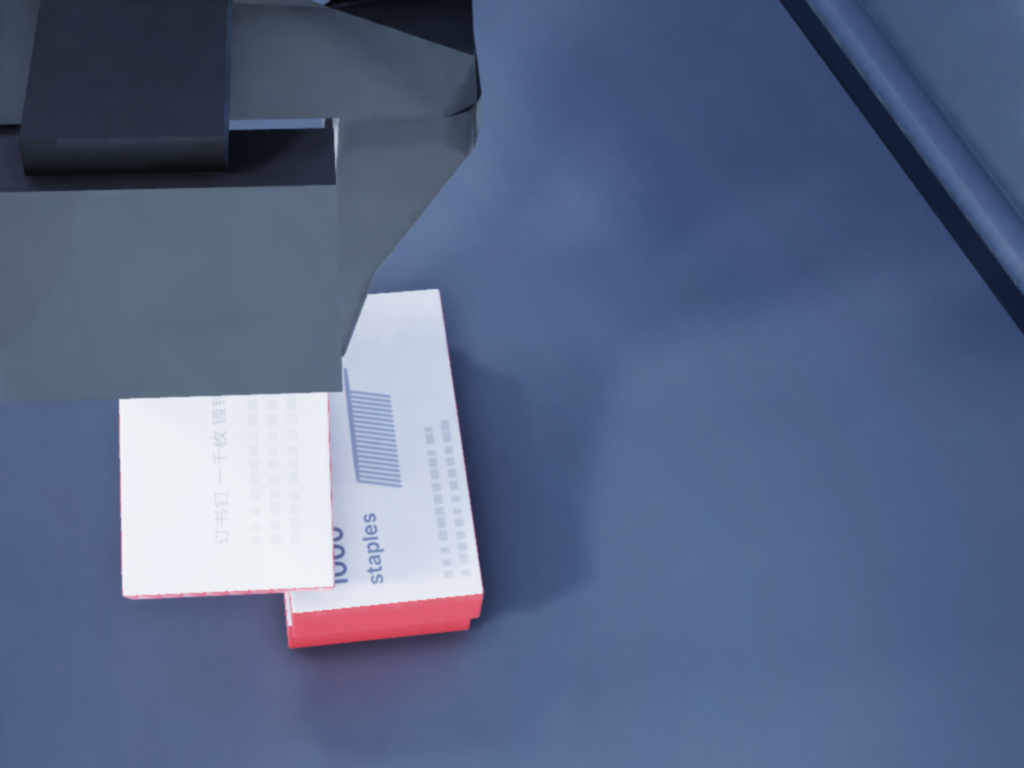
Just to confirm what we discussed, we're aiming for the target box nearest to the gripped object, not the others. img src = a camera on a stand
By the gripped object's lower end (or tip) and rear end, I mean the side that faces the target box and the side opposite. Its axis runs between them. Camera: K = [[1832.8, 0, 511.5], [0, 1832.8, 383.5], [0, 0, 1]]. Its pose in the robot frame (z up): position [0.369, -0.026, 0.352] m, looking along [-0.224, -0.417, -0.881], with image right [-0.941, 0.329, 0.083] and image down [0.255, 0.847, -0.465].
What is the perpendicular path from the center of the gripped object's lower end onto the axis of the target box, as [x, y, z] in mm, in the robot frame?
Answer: [-26.0, 3.0, 0.0]

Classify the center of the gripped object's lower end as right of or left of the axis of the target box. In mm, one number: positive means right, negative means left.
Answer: -25.9

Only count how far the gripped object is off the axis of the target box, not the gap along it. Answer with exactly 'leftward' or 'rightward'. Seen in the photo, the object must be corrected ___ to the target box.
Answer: rightward

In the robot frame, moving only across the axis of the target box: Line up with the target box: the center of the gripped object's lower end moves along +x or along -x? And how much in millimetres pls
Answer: -x, 26.0 mm

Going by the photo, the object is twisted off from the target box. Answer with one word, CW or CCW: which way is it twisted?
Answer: CW

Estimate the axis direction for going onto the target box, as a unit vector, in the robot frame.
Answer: [0.00, 0.00, -1.00]

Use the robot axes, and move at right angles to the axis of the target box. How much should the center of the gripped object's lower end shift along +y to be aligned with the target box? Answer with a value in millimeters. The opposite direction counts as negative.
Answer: 3.0

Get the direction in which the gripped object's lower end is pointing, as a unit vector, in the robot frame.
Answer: [-0.10, -0.31, -0.94]

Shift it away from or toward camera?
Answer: Away

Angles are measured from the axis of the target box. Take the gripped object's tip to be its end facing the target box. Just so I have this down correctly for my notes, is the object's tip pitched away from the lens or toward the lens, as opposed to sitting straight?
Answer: Away

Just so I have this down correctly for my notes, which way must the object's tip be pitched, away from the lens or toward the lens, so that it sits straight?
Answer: Toward

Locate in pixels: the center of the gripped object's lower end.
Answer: (228, 407)

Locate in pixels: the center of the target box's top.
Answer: (369, 442)

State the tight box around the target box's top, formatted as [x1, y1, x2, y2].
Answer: [260, 285, 486, 616]

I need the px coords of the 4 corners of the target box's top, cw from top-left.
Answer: (260, 299), (441, 285), (486, 595), (290, 616)

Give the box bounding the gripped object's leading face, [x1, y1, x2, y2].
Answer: [123, 223, 335, 599]

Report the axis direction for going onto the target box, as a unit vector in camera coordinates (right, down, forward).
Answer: [-0.08, 0.47, 0.88]

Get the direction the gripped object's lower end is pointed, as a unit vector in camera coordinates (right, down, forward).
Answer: [-0.09, 0.15, 0.98]

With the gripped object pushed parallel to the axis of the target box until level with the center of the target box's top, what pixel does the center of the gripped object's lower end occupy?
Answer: (235, 464)
